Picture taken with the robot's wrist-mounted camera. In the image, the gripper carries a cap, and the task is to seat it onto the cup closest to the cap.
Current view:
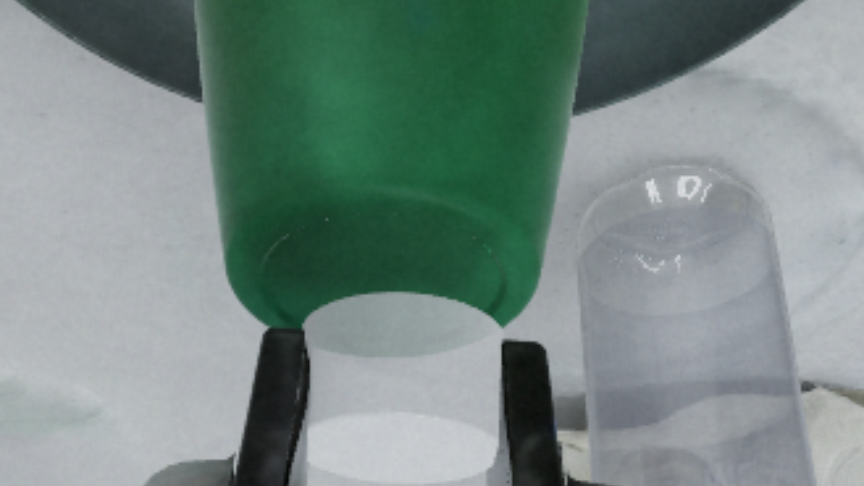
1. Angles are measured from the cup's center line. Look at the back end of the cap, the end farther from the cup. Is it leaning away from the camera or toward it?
Away

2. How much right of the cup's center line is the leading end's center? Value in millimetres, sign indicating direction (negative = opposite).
+3.4

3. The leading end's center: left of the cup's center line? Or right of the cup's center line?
Right

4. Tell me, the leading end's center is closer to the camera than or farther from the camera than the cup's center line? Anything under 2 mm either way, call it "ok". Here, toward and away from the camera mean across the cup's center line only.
Closer

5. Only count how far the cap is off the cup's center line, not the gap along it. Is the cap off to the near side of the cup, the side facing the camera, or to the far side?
near

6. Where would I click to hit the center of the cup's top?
[381, 282]

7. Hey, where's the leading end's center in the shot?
[402, 338]

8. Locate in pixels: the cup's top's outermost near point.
[382, 185]

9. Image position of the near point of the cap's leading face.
[404, 292]

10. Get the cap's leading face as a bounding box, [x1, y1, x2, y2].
[301, 292, 504, 377]

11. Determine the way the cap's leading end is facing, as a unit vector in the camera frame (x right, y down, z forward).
[0.05, -0.92, 0.39]

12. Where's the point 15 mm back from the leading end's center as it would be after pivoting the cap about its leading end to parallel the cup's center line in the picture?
[400, 431]

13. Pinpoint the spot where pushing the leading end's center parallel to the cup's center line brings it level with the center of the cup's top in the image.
[404, 239]
